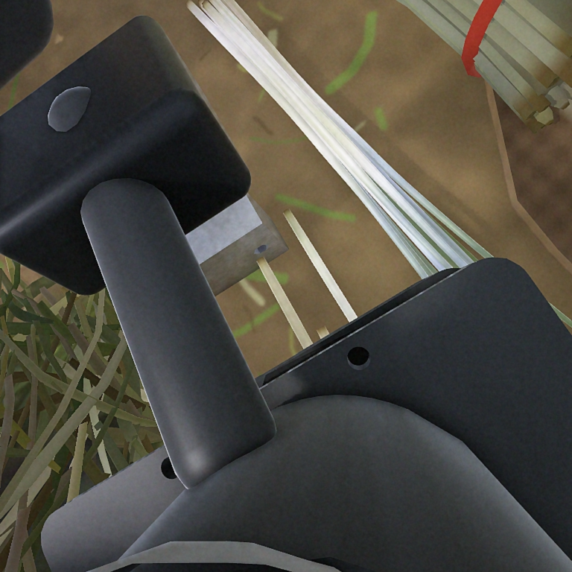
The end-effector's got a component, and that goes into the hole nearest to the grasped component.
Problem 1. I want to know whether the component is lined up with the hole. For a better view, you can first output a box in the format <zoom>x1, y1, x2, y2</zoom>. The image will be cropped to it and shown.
<zoom>220, 200, 320, 300</zoom>
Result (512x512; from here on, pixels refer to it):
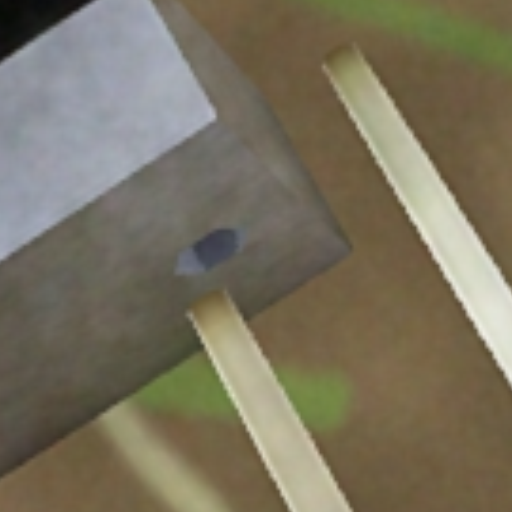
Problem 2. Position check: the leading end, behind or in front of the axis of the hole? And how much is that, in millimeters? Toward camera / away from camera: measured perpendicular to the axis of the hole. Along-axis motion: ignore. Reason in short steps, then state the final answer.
Leading end at (206, 301), hole at (211, 250)
Gap along the axis ≈ 2.3 mm
Pushed straight in, it lands at (194, 280)
Its miss has a component of 17.4 px away from the viewer
Scale that way ≈ 3.92 px/mm
Offset = 17.4 / 3.92 = 4.4 mm
Final answer: Behind, 4.4 mm
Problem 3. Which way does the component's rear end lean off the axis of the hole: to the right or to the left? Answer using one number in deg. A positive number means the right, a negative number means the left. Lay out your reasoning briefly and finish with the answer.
Leading end at (206, 301)
10 mm back along its center line: (257, 391)
If it were straight, that would be at (256, 391)
The difference has a component of 1.1 px to the right
At about 10.9 px/mm, that's 1.1 / 10.9 = 0.1 mm
Its rear end leans asin(0.1 / 10) = 1° that way, so its leading end points to the left
Final answer: 1
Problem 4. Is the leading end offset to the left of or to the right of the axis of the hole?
Left
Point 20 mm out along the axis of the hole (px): (316, 436)
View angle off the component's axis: 71°
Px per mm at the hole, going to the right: 11.0
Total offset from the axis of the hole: 5.2 mm
